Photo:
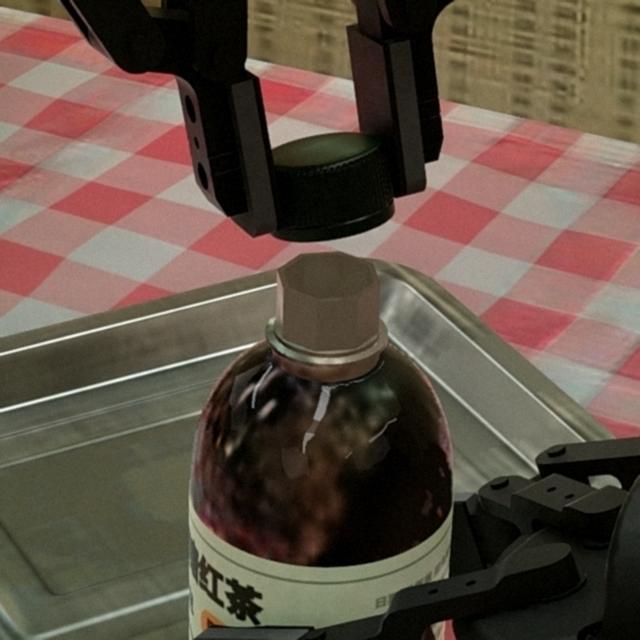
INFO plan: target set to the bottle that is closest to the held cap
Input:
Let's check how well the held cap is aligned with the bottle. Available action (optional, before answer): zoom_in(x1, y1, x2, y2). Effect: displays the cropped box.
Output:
zoom_in(180, 130, 420, 370)
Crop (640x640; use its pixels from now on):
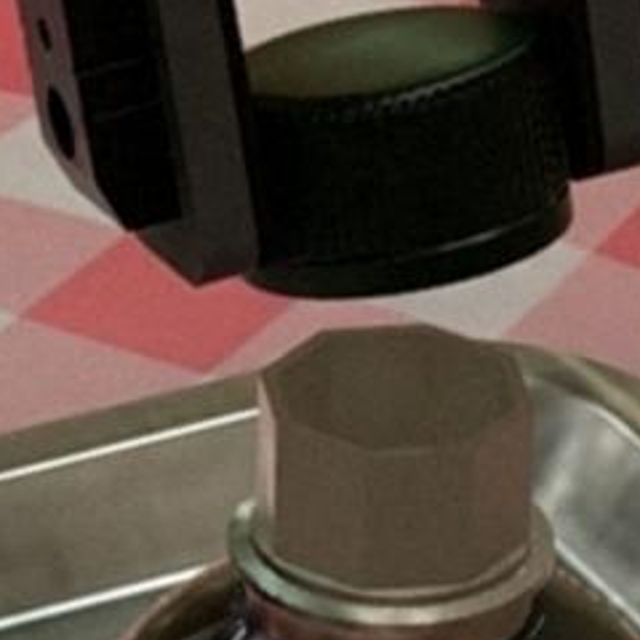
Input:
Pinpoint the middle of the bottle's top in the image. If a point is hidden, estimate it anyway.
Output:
x=395, y=389
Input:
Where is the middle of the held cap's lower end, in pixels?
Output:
x=405, y=243
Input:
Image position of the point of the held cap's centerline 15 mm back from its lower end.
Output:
x=377, y=78
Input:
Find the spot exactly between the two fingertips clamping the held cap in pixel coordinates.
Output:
x=381, y=126
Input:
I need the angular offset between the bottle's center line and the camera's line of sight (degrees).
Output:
60.4°
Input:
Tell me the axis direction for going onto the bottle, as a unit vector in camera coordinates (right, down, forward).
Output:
[-0.02, 0.86, 0.51]
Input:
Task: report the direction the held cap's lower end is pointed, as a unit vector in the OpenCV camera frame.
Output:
[0.16, 0.93, 0.33]
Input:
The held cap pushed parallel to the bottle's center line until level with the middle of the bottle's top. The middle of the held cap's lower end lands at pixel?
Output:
x=401, y=368
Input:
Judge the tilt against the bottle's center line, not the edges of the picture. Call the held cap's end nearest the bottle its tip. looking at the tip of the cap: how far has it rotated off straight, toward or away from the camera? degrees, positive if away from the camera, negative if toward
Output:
-10.9°
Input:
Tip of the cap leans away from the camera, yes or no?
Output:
No
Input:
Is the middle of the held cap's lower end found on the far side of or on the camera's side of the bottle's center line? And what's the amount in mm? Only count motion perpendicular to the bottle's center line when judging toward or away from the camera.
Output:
Far side, 4 mm
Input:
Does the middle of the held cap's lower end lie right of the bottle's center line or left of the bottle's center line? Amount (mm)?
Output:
0 mm
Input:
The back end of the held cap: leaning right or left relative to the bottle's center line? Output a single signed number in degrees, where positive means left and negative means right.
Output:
10.8
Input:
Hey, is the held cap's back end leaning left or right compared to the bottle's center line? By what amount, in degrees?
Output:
Left, 10.8°
